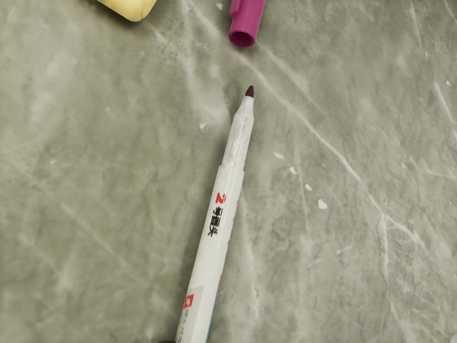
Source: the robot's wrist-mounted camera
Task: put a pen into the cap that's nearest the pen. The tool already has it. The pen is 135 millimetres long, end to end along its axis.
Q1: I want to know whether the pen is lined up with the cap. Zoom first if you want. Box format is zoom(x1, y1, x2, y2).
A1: zoom(180, 0, 360, 180)
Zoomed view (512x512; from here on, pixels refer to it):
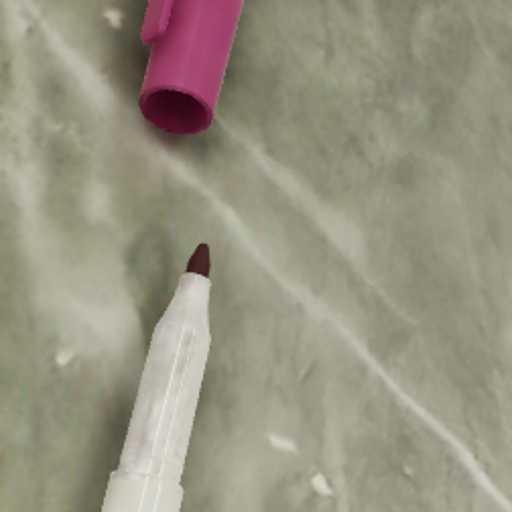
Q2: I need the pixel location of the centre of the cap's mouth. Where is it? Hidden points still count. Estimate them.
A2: (175, 111)
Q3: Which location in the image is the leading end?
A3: (204, 243)
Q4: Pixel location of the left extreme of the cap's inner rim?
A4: (143, 103)
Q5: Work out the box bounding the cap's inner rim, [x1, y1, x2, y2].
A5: [143, 89, 207, 132]
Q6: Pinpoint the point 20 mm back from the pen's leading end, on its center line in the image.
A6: (172, 376)
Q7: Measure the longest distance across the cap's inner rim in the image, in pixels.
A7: 66
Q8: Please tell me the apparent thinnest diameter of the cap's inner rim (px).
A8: 40
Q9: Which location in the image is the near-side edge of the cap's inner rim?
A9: (179, 91)
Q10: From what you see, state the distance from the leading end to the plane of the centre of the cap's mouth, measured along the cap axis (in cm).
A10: 1.76
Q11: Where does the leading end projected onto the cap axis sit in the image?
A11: (147, 223)
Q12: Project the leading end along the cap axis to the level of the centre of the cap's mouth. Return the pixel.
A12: (230, 133)
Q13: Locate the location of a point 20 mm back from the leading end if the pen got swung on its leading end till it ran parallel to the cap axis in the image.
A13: (172, 376)
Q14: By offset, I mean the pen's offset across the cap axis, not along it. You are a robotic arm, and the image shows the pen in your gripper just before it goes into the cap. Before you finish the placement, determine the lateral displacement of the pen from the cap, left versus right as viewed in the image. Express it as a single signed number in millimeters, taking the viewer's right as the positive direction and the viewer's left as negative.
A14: +8.4 mm
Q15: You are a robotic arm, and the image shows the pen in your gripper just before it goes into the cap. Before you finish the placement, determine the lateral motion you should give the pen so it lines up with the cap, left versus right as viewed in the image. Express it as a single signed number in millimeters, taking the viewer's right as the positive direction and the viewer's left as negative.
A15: -8.4 mm
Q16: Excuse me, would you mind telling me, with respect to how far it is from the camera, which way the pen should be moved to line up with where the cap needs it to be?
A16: Nearer the camera
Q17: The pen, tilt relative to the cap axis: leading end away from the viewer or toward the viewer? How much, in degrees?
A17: 1 degree away
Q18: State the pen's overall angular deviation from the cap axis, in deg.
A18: 1
